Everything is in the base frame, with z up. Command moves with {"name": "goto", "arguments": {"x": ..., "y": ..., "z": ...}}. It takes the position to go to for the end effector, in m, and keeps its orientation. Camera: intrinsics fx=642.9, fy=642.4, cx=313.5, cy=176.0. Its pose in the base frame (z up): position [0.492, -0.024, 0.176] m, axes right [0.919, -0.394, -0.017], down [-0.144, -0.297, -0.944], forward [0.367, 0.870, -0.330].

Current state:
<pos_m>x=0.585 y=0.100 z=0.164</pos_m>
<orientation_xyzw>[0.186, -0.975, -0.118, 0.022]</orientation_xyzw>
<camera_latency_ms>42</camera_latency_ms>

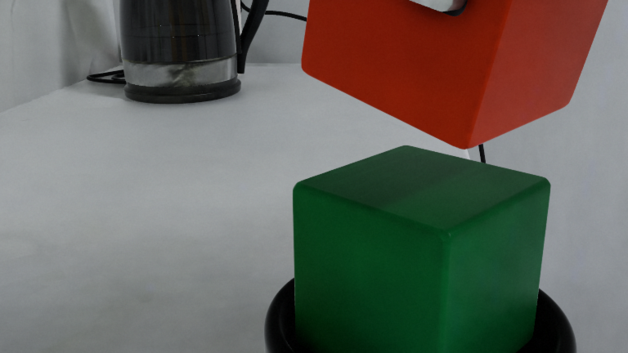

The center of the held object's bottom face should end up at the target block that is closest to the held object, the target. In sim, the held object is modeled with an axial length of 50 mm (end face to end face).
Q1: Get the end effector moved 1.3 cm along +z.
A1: {"name": "goto", "arguments": {"x": 0.585, "y": 0.100, "z": 0.177}}
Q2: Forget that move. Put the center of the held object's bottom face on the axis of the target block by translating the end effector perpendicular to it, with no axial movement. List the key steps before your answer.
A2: Now at x=0.585 y=0.100 z=0.164
Move by x=-0.001 y=0.003 z=0.000
x: 0.585 - 0.001 = 0.584
y: 0.100 + 0.003 = 0.103
z: 0.164 + 0.000 = 0.164
So: {"name": "goto", "arguments": {"x": 0.584, "y": 0.103, "z": 0.164}}
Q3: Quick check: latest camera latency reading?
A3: 42 ms
